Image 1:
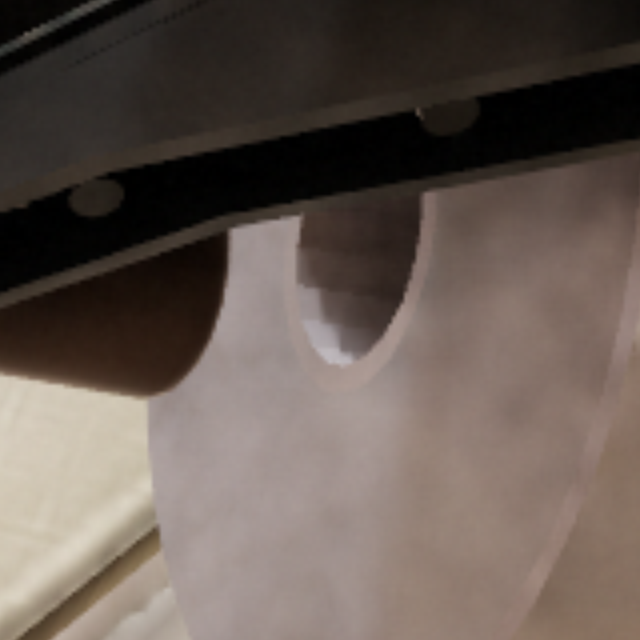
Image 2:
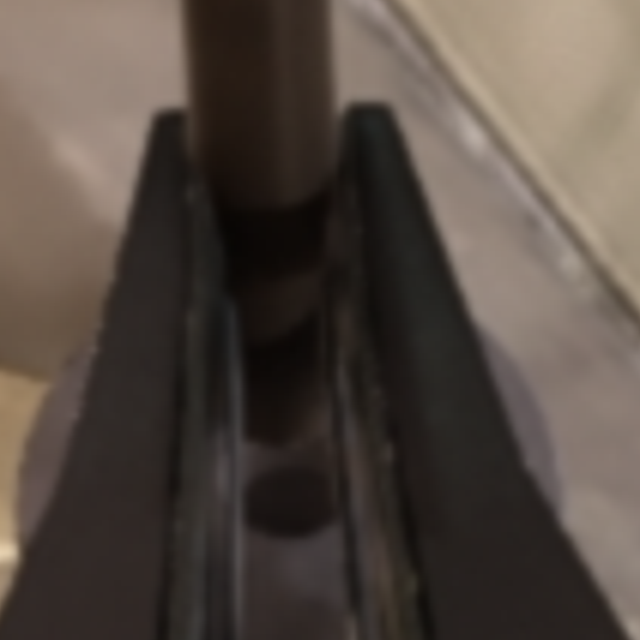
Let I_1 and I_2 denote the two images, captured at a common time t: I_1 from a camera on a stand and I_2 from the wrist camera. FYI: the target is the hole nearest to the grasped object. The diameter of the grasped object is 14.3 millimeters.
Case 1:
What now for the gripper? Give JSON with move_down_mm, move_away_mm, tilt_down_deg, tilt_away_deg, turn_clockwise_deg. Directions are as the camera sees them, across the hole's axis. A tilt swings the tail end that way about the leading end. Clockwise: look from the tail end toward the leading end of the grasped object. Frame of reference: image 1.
{"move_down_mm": -4.2, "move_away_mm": -3.3, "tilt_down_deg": 1, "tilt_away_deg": 0, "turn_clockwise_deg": 0}
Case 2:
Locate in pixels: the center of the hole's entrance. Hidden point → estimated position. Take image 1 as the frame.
[357, 232]
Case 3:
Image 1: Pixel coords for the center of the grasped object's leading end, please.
[187, 279]
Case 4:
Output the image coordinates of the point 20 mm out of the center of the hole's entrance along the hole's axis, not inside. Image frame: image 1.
[32, 176]
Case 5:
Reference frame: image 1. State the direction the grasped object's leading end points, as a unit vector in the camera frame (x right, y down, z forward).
[0.89, 0.15, 0.43]
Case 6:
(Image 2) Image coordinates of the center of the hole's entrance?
[288, 473]
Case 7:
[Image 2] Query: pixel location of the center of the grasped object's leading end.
[278, 394]
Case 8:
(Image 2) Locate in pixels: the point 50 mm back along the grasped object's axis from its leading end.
[259, 72]
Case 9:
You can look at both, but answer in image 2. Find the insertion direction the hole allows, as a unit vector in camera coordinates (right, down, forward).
[0.02, 0.58, 0.81]
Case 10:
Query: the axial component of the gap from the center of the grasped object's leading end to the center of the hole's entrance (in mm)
8.5 mm
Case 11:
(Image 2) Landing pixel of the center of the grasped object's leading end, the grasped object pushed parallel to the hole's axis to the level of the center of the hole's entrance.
[281, 430]
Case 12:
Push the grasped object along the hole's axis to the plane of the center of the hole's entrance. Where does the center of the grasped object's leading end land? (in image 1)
[319, 300]
